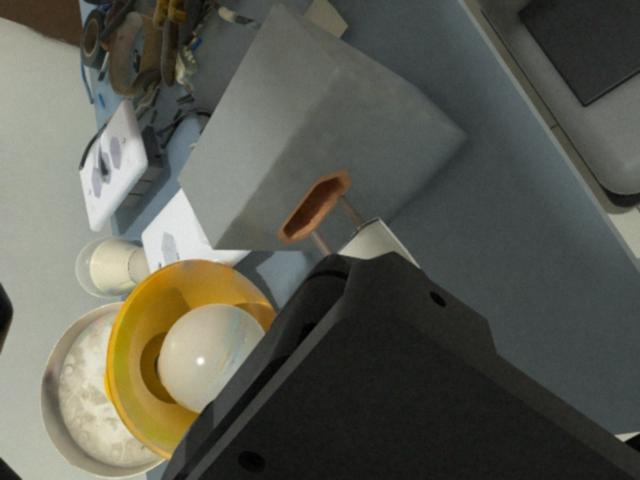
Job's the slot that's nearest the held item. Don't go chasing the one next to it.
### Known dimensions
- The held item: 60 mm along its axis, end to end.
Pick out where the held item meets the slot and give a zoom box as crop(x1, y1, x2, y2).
crop(230, 130, 380, 280)
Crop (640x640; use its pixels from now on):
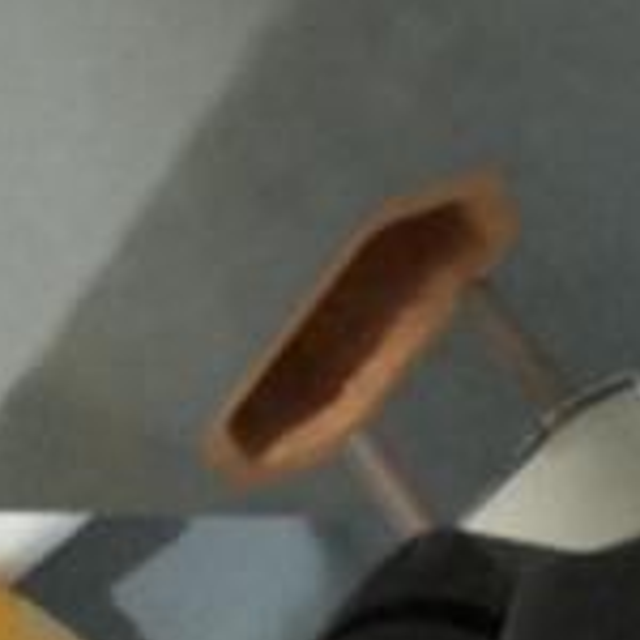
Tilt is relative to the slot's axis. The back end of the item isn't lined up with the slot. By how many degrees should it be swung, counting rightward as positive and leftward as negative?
-2°
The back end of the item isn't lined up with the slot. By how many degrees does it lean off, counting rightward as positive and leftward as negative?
+2°
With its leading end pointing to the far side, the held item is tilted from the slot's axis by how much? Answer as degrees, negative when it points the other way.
-2
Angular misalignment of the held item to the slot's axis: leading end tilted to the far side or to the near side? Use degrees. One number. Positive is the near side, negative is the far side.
2
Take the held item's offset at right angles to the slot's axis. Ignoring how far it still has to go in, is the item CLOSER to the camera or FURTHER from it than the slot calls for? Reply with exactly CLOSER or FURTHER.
CLOSER
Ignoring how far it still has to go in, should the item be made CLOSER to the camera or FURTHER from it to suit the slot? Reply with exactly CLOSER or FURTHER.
FURTHER
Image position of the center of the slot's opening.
(357,339)
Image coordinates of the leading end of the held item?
(407,360)
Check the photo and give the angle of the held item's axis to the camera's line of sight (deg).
62
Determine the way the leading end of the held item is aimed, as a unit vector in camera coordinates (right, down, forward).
[-0.54, -0.72, 0.44]
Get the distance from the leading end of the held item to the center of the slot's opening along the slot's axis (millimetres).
9
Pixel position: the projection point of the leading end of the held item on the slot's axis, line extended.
(398,399)
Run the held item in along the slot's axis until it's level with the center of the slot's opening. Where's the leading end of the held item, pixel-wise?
(364,299)
